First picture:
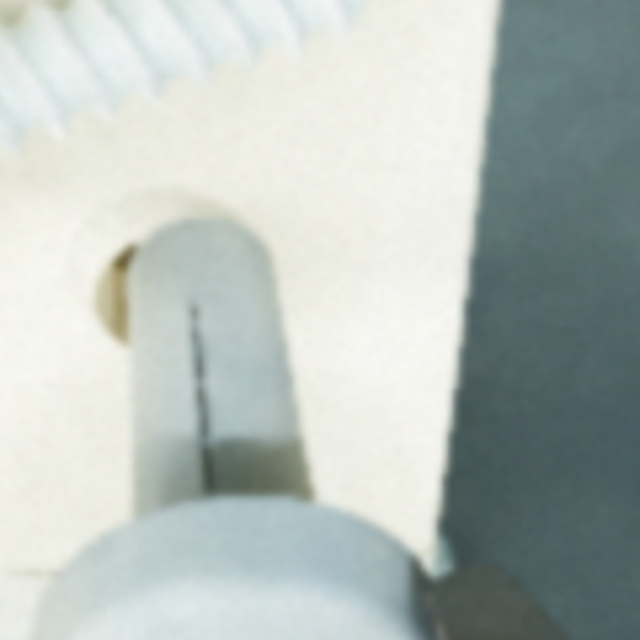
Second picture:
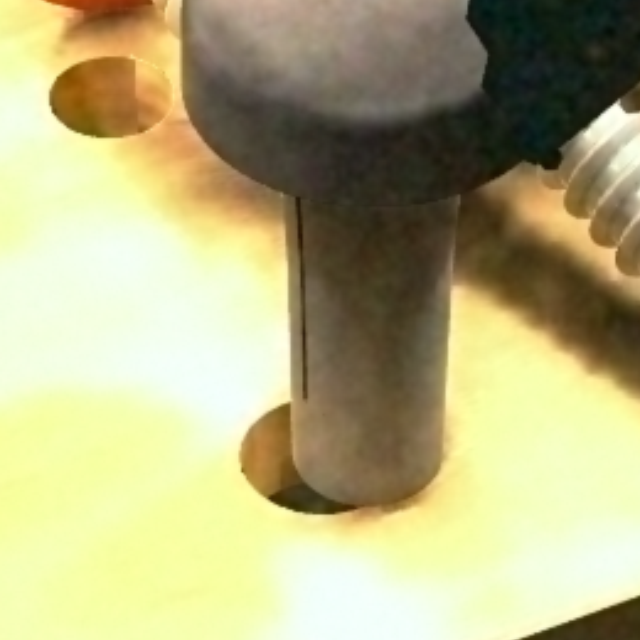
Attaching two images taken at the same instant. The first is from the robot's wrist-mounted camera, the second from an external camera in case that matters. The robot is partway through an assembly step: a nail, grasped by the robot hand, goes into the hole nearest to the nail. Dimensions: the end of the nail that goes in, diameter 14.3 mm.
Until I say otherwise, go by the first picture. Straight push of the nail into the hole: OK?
Not yet. Move the nail 3 mm left and 3 mm farther from the camera. Then guide it straight in.
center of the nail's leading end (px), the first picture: (200, 272)
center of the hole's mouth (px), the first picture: (174, 296)
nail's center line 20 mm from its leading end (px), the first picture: (214, 418)
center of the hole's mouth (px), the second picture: (322, 454)
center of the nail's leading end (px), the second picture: (367, 454)
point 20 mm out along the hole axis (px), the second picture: (320, 299)
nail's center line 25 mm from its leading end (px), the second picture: (370, 256)
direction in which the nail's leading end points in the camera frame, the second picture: [-0.01, 0.70, 0.72]
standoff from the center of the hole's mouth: 1 mm
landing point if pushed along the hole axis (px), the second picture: (367, 460)
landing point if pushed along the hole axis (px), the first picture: (200, 268)
